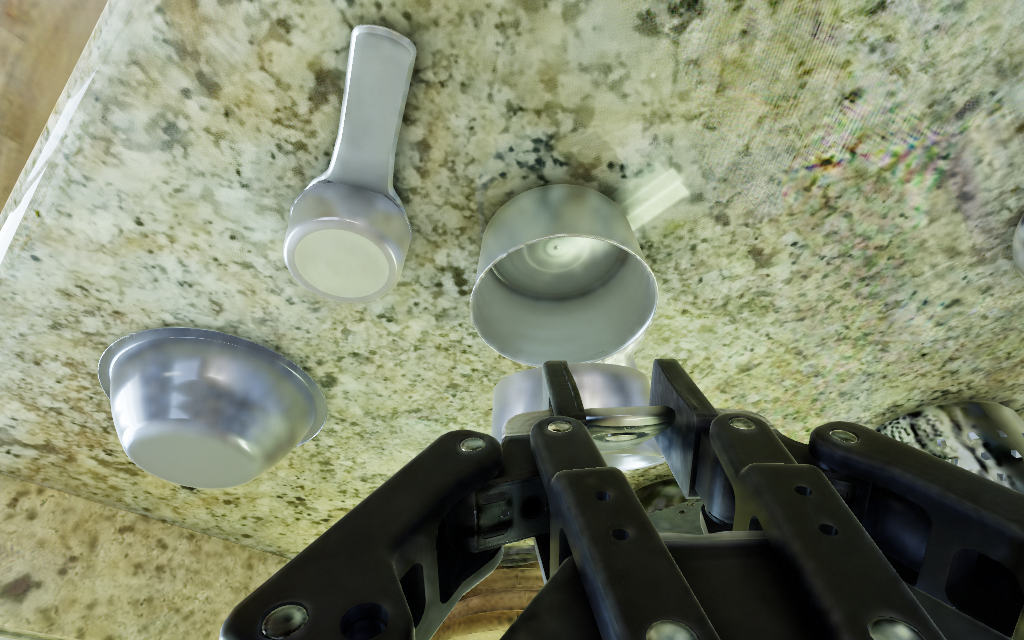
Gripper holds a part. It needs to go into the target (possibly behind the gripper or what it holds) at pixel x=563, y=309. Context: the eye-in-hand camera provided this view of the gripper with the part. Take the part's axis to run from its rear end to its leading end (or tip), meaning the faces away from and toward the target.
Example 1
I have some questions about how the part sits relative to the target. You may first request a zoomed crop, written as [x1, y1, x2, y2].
[360, 140, 740, 520]
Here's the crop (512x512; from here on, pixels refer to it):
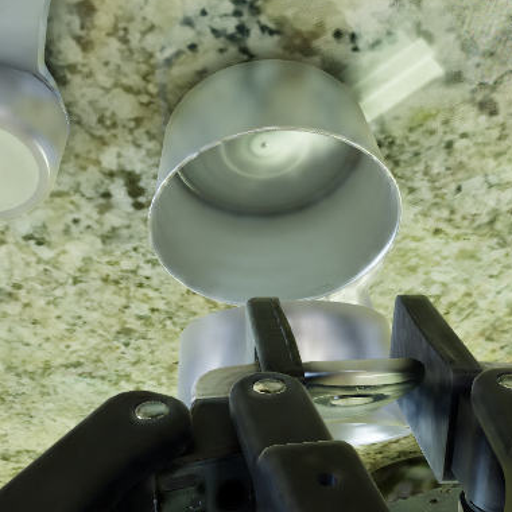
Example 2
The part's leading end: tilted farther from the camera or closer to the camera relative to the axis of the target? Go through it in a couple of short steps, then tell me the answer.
If it were straight, the part would be seen about 53° from end-on
It's seen about 76° from end-on
Its rear end leans 76 - 53 = 23° farther from the camera, so its leading end points closer to the camera
So: closer
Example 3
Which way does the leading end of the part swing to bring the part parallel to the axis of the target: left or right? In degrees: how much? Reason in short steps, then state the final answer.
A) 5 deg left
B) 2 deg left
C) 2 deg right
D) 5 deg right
Leading end at (283,327)
10 mm back along its center line: (285,358)
If it were straight, that would be at (286,353)
The difference has a component of 1.2 px left
At about 3.21 px/mm, that's 1.2 / 3.21 = 0.4 mm
Its rear end leans asin(0.4 / 10) = 2° that way, so its leading end points right
So: B
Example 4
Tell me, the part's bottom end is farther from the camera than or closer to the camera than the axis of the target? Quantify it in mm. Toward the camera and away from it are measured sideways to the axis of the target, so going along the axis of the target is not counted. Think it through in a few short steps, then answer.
Leading end at (283,327), target at (274,228)
Gap along the axis ≈ 35.5 mm
Pushed straight in, it lands at (273,246)
Its miss has a component of 17.9 px farther from the camera
Scale that way ≈ 1.99 px/mm
Offset = 17.9 / 1.99 = 9.0 mm
So: 9.0 mm farther
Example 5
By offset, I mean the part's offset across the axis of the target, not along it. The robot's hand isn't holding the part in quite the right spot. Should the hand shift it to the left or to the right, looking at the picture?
It should shift it to the right.
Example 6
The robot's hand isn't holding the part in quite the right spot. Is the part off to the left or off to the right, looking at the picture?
It's off to the left.
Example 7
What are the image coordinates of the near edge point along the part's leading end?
(277,299)
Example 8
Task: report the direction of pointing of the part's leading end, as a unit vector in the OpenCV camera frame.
[-0.04, -0.93, 0.35]
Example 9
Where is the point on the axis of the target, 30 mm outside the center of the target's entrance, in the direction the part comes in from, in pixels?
(282,296)
